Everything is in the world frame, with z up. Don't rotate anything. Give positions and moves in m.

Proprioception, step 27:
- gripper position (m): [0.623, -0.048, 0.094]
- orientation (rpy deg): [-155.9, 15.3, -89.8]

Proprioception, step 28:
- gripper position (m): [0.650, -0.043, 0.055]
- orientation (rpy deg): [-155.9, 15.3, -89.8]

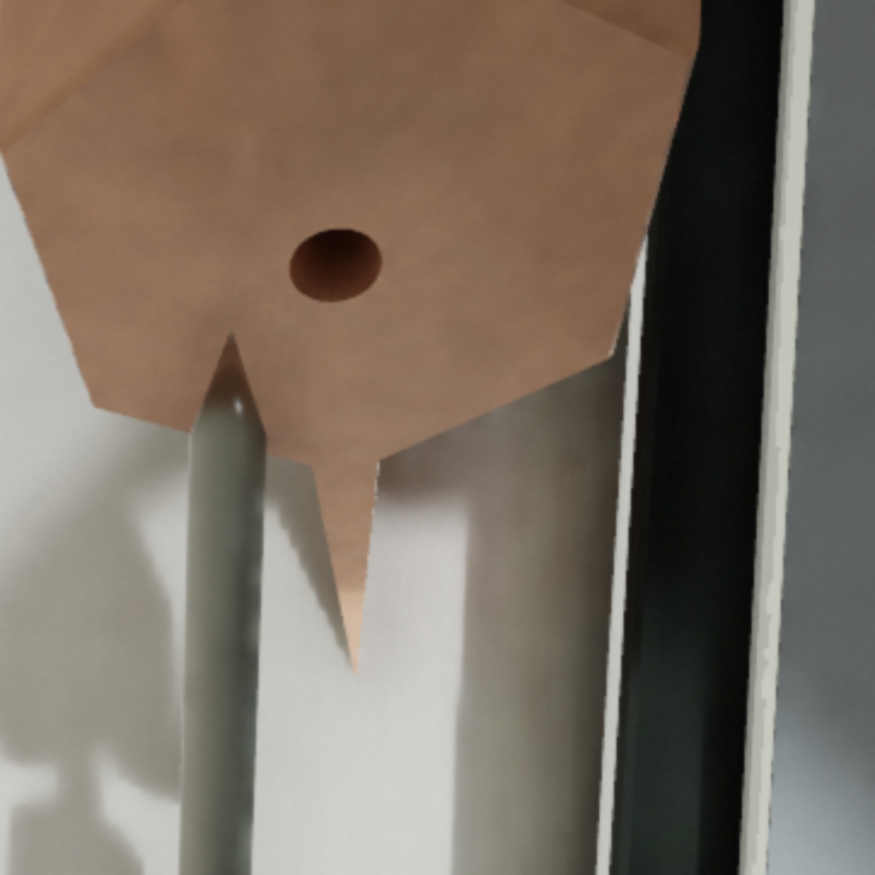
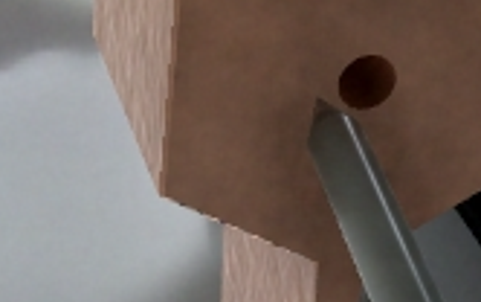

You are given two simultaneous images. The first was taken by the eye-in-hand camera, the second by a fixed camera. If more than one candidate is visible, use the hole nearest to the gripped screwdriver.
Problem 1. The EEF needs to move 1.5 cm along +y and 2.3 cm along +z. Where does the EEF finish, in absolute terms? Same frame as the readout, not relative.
[0.650, -0.028, 0.078]
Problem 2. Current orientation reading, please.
[-155.9, 15.3, -89.8]
